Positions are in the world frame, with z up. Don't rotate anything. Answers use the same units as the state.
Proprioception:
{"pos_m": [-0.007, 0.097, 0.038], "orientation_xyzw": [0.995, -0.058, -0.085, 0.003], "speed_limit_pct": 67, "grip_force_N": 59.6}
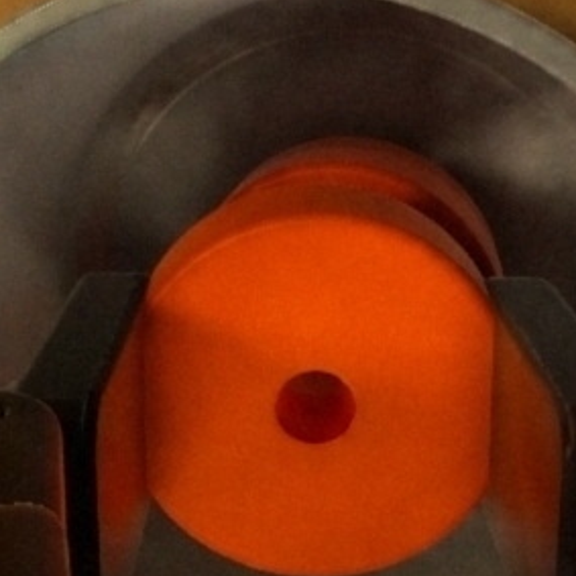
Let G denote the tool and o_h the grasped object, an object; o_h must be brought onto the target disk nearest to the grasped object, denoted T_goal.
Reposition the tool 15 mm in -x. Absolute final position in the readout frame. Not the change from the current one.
[-0.022, 0.097, 0.038]
